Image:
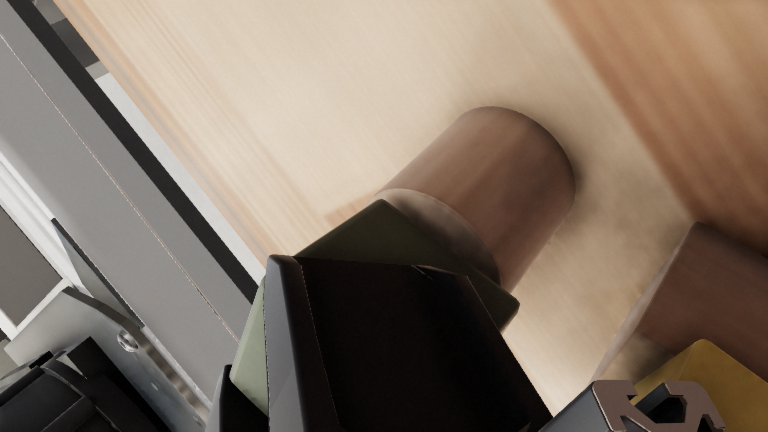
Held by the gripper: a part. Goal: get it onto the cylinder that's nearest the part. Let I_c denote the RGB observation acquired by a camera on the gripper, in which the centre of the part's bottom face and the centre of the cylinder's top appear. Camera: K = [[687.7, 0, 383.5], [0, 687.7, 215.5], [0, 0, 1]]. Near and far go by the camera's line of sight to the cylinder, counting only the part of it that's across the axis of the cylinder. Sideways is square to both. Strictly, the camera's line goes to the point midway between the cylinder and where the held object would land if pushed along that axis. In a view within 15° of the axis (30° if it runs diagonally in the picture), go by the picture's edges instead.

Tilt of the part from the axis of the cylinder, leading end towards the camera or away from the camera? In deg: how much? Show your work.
If it were straight, the part would be seen about 57° from end-on
It's seen about 44° from end-on
Its tail end leans 57 - 44 = 13° towards the camera, so its leading end points away from the camera
Answer: 13 degrees away
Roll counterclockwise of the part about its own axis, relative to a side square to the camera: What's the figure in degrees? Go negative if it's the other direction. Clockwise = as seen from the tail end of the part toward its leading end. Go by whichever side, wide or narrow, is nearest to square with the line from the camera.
11
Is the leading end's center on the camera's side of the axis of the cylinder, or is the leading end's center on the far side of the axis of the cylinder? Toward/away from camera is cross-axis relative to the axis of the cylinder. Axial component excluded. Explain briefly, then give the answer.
Leading end at (418, 302), cylinder at (426, 261)
Gap along the axis ≈ 5.4 mm
Pushed straight on, it lands at (436, 281)
Its miss has a component of 8.5 px away from the camera
Scale that way ≈ 3.47 px/mm
Offset = 8.5 / 3.47 = 2.4 mm
Answer: Far side
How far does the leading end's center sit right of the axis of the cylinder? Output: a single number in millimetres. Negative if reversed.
3.5
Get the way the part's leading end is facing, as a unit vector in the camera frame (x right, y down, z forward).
[0.54, -0.40, 0.74]
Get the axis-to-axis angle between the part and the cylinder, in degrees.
13
